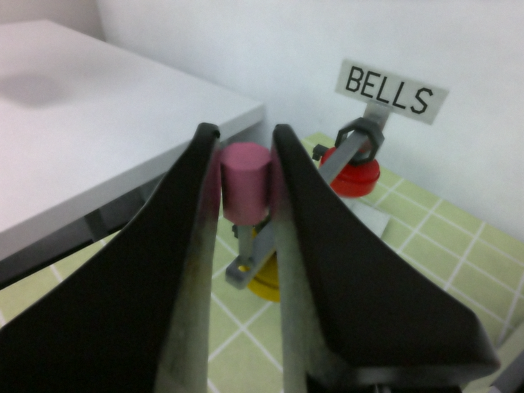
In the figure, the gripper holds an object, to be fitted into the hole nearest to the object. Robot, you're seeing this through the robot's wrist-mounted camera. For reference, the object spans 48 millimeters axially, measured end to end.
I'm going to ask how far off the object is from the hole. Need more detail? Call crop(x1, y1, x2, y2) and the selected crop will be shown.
crop(190, 190, 290, 290)
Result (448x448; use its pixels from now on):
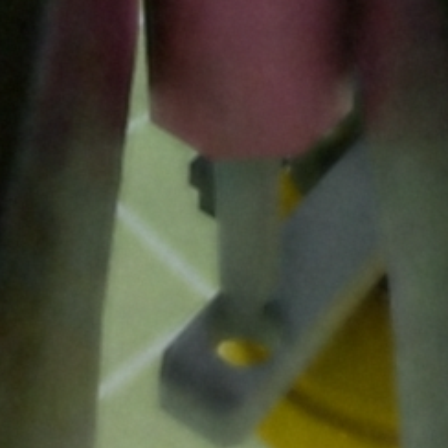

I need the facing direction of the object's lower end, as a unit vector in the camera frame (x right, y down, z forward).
[-0.04, 0.77, 0.64]

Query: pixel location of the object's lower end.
(247, 310)

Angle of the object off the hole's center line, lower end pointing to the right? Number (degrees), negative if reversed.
+3.5

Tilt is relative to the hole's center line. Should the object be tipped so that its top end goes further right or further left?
right

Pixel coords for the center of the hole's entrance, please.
(245, 329)

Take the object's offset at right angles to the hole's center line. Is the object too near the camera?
No

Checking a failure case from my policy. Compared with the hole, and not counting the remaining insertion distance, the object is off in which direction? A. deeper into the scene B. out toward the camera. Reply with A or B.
A

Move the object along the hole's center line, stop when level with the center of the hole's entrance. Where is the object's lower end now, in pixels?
(246, 323)

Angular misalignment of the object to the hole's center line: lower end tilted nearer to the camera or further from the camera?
Nearer

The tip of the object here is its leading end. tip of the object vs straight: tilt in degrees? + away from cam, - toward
-3.3°

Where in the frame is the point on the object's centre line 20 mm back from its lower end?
(247, 147)

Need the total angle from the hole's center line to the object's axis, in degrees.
4.8 degrees
